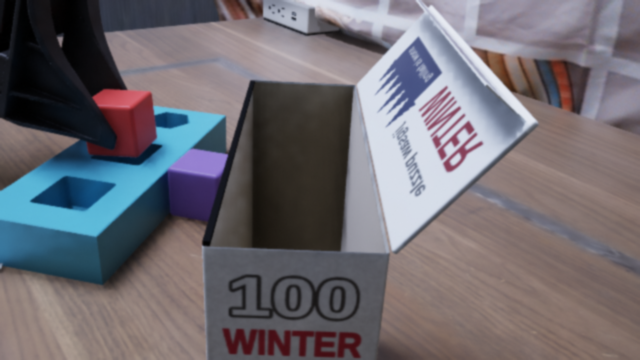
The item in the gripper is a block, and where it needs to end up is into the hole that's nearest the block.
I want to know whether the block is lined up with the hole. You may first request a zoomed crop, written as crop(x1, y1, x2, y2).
crop(30, 40, 190, 200)
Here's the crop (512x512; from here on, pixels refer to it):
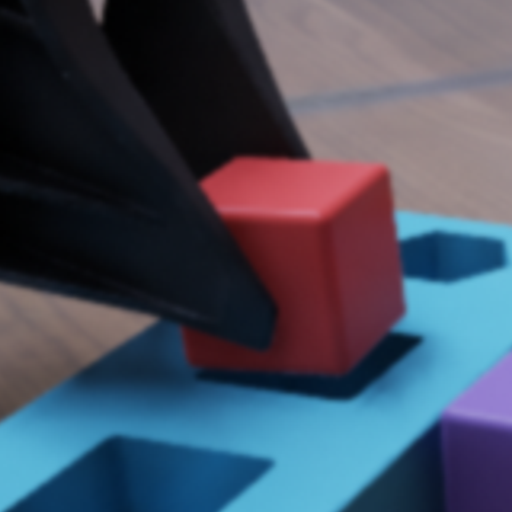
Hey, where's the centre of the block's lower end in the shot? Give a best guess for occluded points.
[301, 342]
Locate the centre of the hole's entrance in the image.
[312, 357]
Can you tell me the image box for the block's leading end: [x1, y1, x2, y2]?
[185, 308, 409, 379]
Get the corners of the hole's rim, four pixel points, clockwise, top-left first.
[189, 378], [278, 315], [427, 336], [349, 403]
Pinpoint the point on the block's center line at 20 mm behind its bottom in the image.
[289, 267]
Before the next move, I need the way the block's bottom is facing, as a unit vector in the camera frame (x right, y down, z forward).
[0.00, 0.90, 0.43]
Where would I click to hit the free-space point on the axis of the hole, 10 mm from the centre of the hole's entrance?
[308, 320]
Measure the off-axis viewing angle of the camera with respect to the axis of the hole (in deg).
66
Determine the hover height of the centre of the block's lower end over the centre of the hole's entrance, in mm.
3.8
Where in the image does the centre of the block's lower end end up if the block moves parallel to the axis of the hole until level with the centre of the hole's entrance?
[302, 356]
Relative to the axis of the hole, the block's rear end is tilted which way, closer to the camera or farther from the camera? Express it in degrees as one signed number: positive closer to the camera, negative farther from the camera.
-2
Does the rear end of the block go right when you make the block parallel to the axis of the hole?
Yes
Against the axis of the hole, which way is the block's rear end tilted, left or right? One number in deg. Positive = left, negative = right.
2
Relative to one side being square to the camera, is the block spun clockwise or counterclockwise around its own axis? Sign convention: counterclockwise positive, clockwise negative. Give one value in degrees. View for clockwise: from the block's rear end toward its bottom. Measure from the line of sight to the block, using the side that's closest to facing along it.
-27
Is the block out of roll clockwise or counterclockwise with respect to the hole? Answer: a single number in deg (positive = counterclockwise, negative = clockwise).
5
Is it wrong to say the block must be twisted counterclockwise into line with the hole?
Yes
